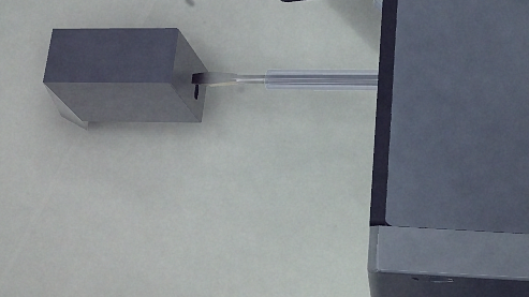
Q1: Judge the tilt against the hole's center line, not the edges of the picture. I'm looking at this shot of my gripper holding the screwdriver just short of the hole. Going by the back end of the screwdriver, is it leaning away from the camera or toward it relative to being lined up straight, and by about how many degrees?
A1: Away from the camera, 2°
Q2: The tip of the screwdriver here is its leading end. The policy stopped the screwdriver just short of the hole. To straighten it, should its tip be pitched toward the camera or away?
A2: Its tip should be pitched away from the camera.
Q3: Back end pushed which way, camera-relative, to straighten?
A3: Toward the camera.
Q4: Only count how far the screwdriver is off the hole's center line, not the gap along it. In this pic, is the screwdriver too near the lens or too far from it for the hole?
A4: Too near
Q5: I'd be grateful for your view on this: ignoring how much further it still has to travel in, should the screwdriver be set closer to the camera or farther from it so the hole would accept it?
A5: farther
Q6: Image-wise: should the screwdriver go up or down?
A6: Down
